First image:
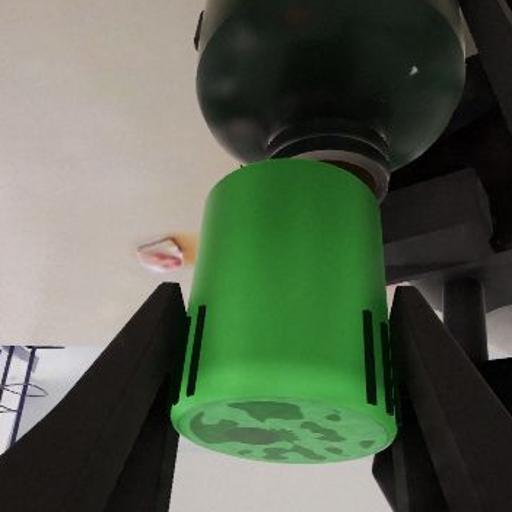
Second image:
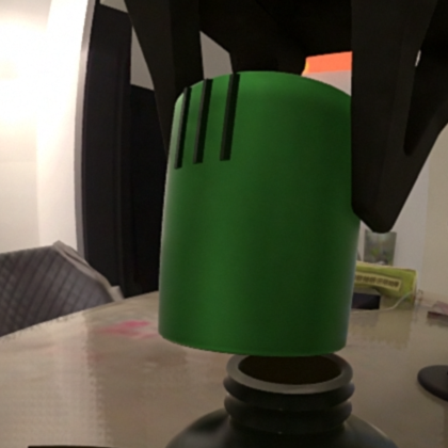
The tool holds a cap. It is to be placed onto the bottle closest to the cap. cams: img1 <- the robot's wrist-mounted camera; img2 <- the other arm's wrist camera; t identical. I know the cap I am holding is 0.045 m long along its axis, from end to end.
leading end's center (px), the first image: (290, 220)
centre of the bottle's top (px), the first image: (325, 193)
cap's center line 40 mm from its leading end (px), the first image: (282, 404)
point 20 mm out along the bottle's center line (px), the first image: (326, 279)
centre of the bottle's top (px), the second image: (290, 362)
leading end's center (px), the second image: (252, 334)
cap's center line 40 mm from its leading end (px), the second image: (269, 135)
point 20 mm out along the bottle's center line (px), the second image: (294, 259)
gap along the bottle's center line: 5.0 mm
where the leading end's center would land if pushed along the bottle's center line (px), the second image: (252, 358)
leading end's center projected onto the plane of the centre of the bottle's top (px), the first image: (290, 200)
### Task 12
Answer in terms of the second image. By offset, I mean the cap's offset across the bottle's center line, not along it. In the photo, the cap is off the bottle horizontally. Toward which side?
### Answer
The left side
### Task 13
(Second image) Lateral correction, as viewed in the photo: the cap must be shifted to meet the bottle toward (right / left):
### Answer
Right
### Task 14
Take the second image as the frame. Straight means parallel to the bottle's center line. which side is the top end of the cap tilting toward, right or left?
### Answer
right
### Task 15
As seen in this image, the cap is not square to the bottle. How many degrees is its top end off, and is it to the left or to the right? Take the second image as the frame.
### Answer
3 degrees, to the right
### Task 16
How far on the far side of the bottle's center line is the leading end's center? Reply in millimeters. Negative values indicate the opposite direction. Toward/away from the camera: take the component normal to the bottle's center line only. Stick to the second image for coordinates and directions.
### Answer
+1.6
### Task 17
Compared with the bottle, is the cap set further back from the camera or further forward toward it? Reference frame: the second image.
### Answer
Further back
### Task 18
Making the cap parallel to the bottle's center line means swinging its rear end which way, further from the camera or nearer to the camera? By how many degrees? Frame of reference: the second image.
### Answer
nearer, 6°
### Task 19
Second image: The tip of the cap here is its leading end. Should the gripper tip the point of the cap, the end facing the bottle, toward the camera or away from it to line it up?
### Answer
Away from it
